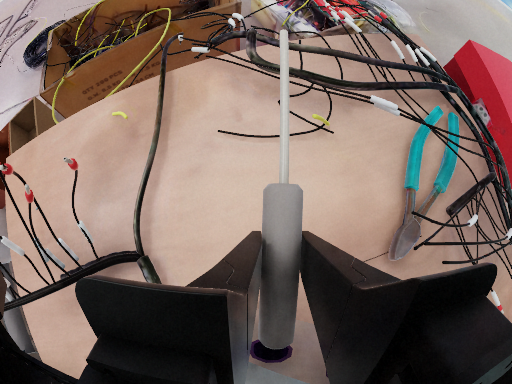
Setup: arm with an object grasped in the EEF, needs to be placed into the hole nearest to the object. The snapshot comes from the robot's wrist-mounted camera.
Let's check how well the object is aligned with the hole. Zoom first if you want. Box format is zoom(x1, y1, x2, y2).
zoom(170, 184, 370, 384)
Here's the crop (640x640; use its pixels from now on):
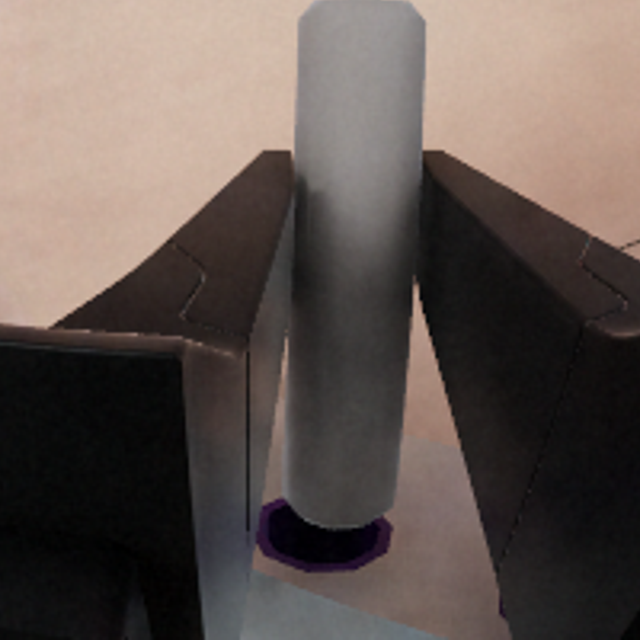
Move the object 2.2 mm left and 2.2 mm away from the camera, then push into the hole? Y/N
Yes. It's already straight, so go ahead.
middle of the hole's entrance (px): x=321, y=529
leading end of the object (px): x=338, y=506
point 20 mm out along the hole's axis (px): x=332, y=422
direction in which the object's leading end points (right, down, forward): [-0.03, 1.00, -0.02]
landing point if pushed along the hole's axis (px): x=334, y=539
